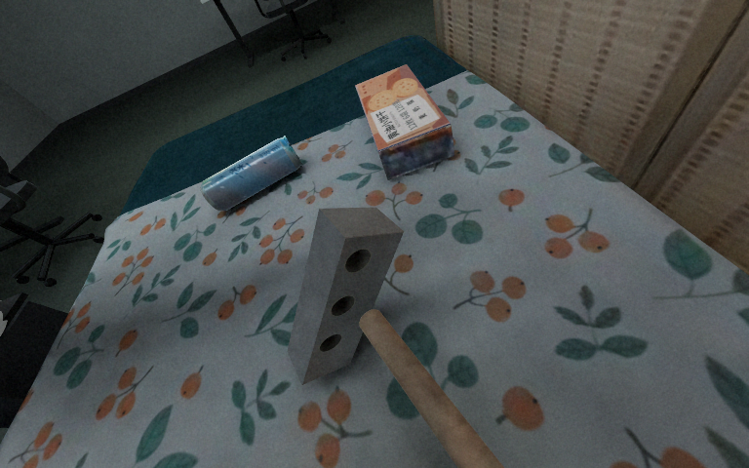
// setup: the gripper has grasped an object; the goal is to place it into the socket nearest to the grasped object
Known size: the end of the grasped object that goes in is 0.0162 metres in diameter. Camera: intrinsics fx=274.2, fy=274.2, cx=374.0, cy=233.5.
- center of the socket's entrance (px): [343, 305]
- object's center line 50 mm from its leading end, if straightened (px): [416, 382]
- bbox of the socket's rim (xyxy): [331, 296, 354, 315]
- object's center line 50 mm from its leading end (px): [416, 381]

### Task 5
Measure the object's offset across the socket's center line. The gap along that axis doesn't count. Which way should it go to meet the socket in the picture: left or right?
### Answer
Left
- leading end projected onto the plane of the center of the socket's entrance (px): [355, 299]

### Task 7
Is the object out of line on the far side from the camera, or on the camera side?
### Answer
On the far side from the camera, 2.9 mm.
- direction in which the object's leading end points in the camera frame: [-0.56, -0.53, 0.64]
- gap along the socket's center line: 14.7 mm
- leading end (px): [366, 315]
